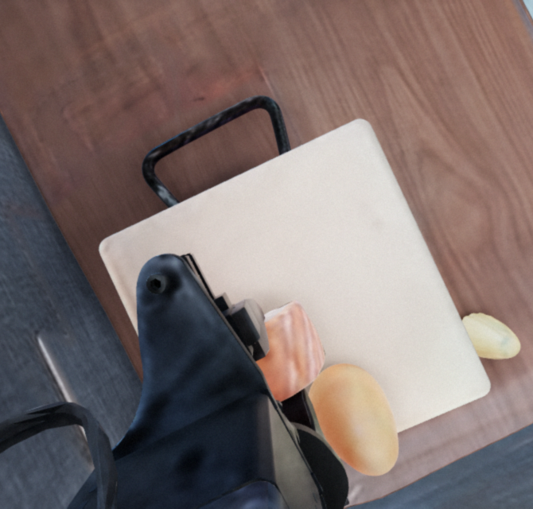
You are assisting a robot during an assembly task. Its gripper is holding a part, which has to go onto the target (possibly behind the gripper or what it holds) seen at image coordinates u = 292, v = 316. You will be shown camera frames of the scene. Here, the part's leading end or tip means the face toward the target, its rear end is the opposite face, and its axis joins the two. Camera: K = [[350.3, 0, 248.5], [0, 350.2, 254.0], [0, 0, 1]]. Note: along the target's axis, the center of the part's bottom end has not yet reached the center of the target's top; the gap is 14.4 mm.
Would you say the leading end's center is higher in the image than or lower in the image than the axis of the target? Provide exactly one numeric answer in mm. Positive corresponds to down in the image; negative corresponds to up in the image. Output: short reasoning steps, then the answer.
Leading end at x=262, y=351, target at x=292, y=316
Gap along the axis ≈ 14.4 mm
Pushed straight on, it lands at x=262, y=342
Its miss has a component of 26.1 px down in the image
Scale that way ≈ 2.08 px/mm
Offset = 26.1 / 2.08 = 12.5 mm
=> 12.5
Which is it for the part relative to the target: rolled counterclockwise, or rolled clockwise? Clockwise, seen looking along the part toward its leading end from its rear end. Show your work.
Across its leading end, its midline runs from x=212, y=377 to x=314, y=325
Matched to the target, that would run from x=211, y=374 to x=315, y=327
So it's rolled about 3° counterclockwise
=> Counterclockwise
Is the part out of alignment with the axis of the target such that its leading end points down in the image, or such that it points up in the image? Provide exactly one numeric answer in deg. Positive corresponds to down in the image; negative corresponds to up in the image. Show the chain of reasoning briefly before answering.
Leading end at x=262, y=351
20 mm back along its center line: x=262, y=366
If it were straight, that would be at x=263, y=366
The difference has a component of 0.0 px down in the image
At about 2.6 px/mm, that's 0.0 / 2.6 = 0.0 mm
Its rear end leans asin(0.0 / 20) = 0° that way
=> 0
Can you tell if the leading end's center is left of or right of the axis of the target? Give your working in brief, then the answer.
Leading end at x=262, y=351, target at x=292, y=316
Gap along the axis ≈ 14.4 mm
Pushed straight on, it lands at x=262, y=342
Its miss has a component of 29.9 px left
Scale that way ≈ 2.09 px/mm
Offset = 29.9 / 2.09 = 14.3 mm
=> Left
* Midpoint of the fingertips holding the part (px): x=257, y=360
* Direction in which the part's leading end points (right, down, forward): [0.04, -0.02, 1.00]
